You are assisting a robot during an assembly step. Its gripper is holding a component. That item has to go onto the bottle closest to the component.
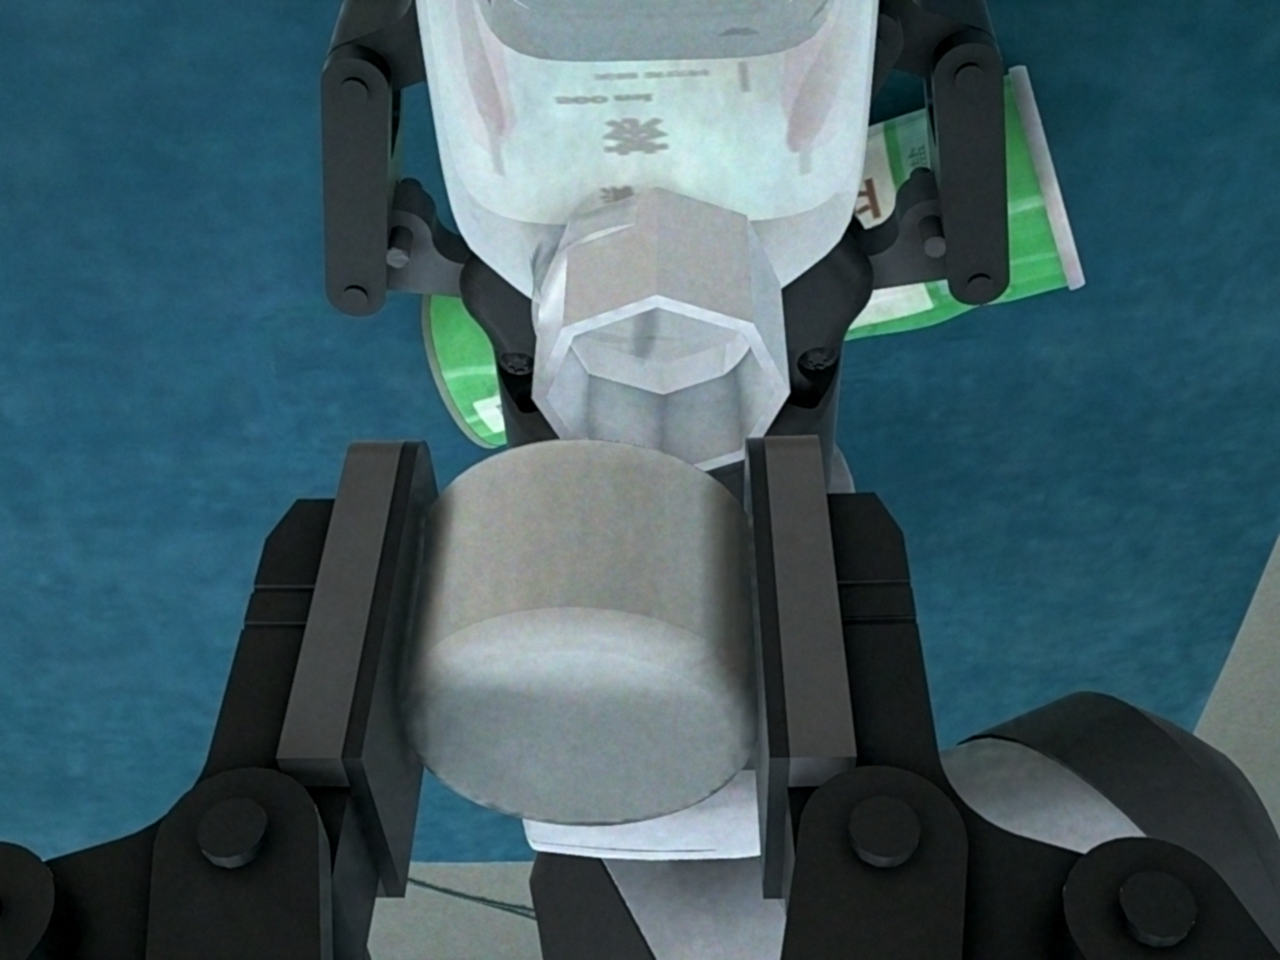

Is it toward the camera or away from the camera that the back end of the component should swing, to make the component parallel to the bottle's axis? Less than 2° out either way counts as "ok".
ok

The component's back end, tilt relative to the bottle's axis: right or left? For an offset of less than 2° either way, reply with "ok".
ok

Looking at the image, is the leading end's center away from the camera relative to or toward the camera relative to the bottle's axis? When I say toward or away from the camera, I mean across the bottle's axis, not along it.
away

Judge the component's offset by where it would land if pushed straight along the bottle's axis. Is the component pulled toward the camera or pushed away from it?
pushed
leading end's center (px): (590, 555)
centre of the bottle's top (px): (660, 395)
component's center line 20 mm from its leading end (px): (580, 729)
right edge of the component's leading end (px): (757, 560)
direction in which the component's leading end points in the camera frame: [0.02, -0.73, 0.69]

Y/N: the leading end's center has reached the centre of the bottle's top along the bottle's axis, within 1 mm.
no
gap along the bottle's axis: 18.2 mm
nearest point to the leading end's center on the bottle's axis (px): (659, 528)
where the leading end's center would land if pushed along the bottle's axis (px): (596, 422)
